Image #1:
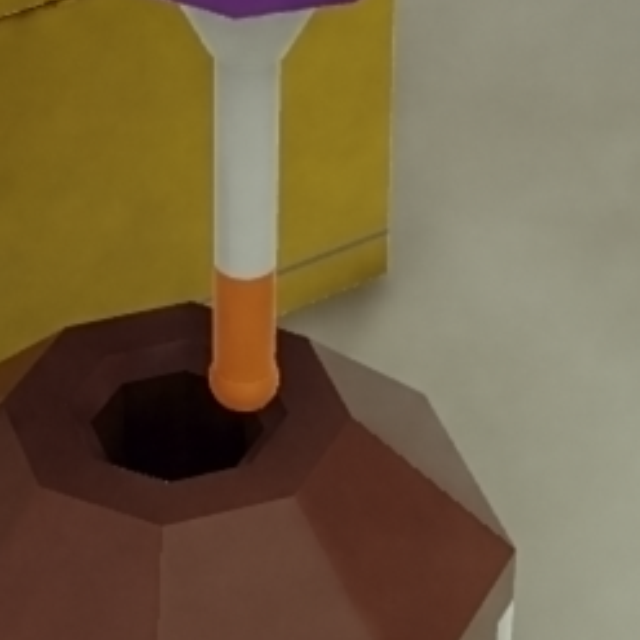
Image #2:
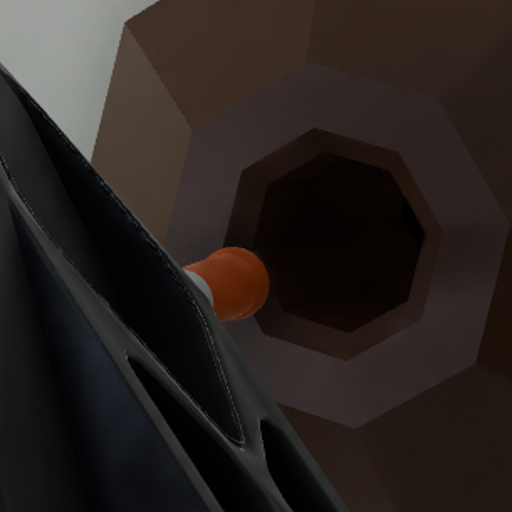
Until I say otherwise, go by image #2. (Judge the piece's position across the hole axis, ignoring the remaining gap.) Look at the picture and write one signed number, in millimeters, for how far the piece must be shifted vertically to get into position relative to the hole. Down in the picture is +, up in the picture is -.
-0.7 mm

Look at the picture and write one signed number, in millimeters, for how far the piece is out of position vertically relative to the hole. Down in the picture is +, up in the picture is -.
+0.7 mm

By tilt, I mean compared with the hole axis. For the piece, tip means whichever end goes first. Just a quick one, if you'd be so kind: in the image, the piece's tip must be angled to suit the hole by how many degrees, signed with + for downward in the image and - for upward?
+2°

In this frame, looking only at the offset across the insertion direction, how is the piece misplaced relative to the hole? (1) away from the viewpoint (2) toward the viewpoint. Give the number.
1

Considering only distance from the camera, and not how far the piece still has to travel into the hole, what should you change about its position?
Move it closer to the camera
